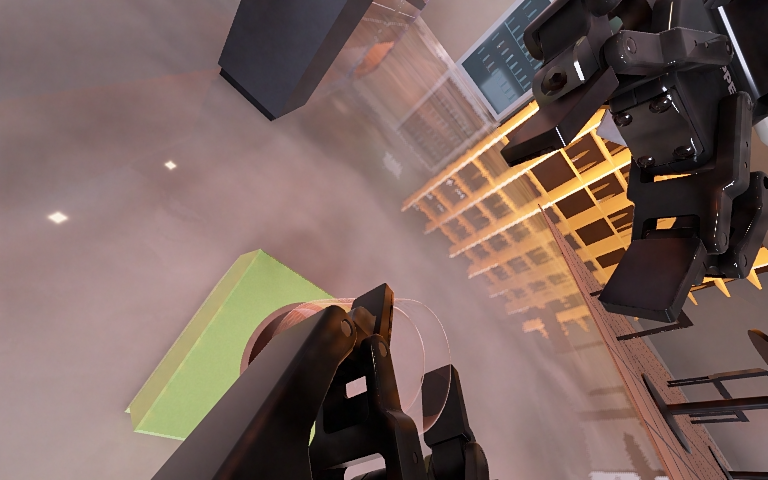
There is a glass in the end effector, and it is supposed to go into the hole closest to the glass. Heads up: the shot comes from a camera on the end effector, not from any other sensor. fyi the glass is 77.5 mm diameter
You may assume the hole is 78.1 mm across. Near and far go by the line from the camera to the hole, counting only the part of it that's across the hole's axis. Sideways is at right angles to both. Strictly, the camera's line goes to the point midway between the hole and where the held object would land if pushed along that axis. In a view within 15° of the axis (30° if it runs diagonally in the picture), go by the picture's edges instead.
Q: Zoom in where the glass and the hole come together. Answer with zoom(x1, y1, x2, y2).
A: zoom(190, 180, 490, 480)
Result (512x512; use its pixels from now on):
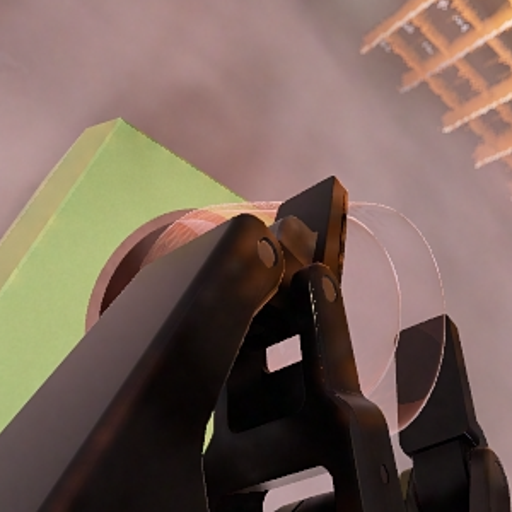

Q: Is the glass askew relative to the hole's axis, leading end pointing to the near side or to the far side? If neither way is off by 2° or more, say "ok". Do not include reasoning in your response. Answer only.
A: Far side

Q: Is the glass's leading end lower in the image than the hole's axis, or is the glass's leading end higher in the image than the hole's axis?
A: Higher

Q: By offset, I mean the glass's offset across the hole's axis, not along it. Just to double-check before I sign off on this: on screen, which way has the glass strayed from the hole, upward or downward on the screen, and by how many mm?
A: Upward, 7 mm

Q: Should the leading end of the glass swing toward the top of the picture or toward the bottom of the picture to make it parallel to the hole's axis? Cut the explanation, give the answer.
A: Up

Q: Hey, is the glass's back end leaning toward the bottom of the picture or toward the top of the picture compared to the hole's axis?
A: Up

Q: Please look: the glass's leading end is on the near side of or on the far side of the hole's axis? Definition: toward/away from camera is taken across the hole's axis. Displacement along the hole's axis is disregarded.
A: Near side

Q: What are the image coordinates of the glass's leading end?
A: (221, 296)

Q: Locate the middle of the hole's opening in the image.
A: (184, 302)

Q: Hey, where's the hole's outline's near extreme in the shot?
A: (108, 281)

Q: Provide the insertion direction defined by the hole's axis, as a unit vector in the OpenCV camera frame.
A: [-0.72, 0.15, 0.68]

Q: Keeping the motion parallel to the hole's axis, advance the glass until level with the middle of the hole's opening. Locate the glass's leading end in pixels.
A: (181, 286)
